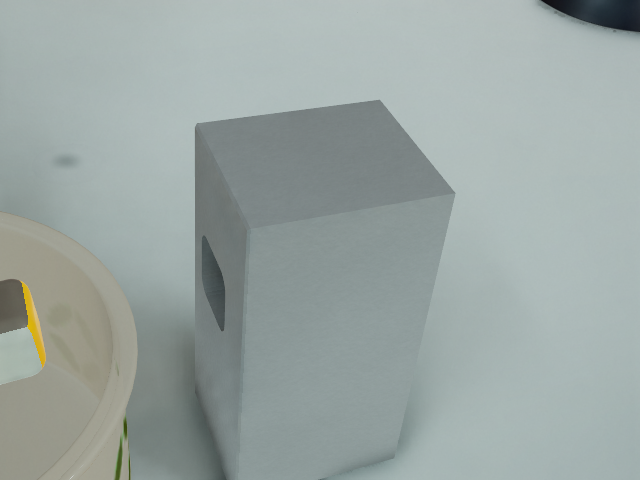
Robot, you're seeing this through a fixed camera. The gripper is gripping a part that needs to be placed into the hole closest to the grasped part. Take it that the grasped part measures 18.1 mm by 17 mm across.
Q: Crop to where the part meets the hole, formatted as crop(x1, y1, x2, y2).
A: crop(0, 130, 320, 450)
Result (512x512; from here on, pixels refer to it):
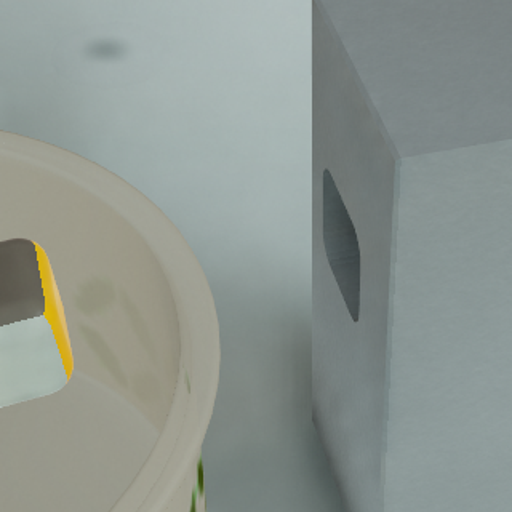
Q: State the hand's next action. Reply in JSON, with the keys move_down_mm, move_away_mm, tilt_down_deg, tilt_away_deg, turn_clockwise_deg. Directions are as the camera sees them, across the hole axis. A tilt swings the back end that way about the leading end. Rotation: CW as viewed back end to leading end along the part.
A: {"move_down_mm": -1.3, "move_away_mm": 2.3, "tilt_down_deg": -3, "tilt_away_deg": -4, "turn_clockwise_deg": 0}
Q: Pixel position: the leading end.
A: [60, 308]
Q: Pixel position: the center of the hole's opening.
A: [340, 245]
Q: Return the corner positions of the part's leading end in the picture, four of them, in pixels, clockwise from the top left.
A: [40, 229], [64, 305], [80, 388], [56, 311]
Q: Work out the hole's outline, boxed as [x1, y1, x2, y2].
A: [322, 168, 360, 322]
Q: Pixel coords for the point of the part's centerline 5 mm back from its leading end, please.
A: [22, 318]
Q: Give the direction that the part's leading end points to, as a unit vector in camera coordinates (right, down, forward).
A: [0.94, -0.24, 0.26]
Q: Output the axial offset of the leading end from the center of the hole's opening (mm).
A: 39.8
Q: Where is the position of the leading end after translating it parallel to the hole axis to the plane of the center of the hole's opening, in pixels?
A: [345, 253]
